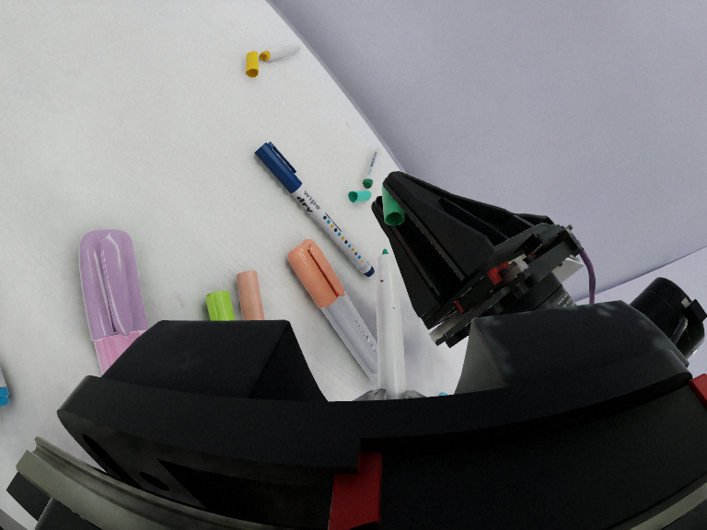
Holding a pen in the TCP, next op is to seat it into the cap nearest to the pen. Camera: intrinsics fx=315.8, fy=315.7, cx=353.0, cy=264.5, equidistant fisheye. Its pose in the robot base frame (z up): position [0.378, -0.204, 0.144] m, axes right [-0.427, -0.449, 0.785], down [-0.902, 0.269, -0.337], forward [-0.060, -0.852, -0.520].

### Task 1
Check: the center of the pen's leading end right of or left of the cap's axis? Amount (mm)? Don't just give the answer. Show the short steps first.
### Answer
Leading end at (384, 248), cap at (394, 218)
Gap along the axis ≈ 20.8 mm
Pushed straight in, it lands at (382, 222)
Its miss has a component of 12.0 px left
Scale that way ≈ 1.72 px/mm
Offset = 12.0 / 1.72 = 7.0 mm
Final answer: Left, 7.0 mm

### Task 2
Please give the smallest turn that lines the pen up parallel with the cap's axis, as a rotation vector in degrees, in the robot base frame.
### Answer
[2, 2, -5]

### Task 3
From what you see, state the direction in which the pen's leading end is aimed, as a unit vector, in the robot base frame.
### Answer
[0.73, -0.69, 0.00]

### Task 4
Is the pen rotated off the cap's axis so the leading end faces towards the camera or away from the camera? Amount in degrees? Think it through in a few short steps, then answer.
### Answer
If it were straight, the pen would be seen about 49° from end-on
It's seen about 55° from end-on
Its back end leans 55 - 49 = 6° away from the camera, so its leading end points towards the camera
Final answer: Towards, 6°
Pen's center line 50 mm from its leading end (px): (390, 337)
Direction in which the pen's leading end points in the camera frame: [0.00, -0.84, 0.54]
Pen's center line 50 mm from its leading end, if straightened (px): (390, 333)
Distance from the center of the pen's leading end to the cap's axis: 7.2 mm
